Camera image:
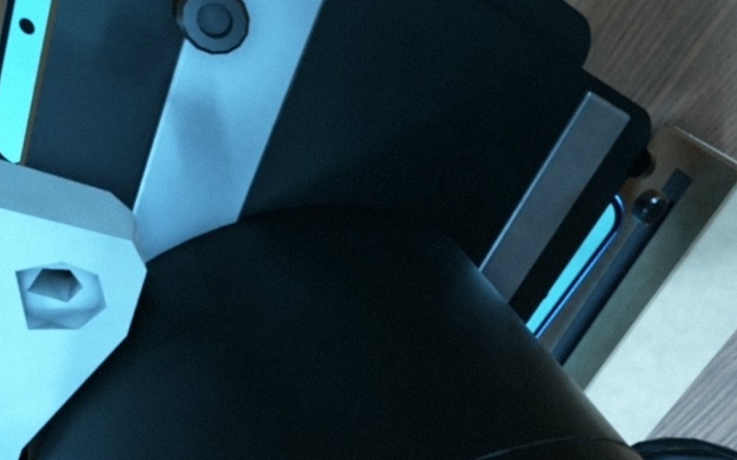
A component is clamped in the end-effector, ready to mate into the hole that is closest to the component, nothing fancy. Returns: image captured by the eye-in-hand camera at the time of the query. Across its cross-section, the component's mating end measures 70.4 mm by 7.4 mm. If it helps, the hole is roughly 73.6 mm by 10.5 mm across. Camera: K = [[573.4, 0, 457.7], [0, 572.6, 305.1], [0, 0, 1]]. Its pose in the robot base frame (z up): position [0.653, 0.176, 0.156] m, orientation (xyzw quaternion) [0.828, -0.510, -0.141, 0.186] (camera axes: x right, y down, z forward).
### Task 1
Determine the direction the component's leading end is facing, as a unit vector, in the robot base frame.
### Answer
[-0.07, -1.00, -0.03]

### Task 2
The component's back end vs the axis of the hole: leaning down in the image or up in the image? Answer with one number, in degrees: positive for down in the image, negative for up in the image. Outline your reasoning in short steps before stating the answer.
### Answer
Leading end at [555, 307]
50 mm back along its center line: [398, 221]
If it were straight, that would be at [393, 230]
The difference has a component of 10.9 px up in the image
At about 3.78 px/mm, that's 10.9 / 3.78 = 2.9 mm
Its back end leans asin(2.9 / 50) = 3° that way, so its leading end points down in the image
Final answer: -3

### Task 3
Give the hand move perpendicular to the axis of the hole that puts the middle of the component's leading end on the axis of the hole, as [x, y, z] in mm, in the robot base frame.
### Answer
[5.4, 0.0, 13.0]

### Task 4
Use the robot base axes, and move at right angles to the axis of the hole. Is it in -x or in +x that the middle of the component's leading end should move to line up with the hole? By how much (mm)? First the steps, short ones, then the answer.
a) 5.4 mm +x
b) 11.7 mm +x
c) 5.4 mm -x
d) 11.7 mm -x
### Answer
Move down in the image ≈ -0.3 mm, along [-0.93, 0.00, 0.36]
Move away from the camera ≈ -14.1 mm, along [-0.36, 0.00, -0.93]
x: -0.3 × -0.93 + -14.1 × -0.36 = 5.4 mm
Final answer: a

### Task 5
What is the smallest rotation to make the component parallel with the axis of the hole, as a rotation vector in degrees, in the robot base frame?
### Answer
[-2, 0, 4]

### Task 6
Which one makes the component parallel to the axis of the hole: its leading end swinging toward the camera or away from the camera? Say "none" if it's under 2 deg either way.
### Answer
toward

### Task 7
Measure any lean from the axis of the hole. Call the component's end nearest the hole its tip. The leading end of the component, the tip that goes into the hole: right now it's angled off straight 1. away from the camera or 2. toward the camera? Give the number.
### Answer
1

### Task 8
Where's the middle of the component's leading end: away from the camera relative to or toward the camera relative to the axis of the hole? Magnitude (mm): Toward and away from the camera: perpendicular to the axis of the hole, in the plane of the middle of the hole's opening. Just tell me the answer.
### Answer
away, 14.1 mm

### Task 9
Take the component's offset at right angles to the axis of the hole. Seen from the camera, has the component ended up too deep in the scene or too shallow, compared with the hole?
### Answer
Too deep

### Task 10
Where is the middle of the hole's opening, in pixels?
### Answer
[584, 319]

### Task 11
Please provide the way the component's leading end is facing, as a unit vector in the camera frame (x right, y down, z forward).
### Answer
[0.86, 0.45, 0.22]

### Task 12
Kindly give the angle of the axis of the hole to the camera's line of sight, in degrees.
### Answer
69 deg

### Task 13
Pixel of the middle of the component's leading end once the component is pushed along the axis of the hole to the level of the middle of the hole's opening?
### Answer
[567, 312]
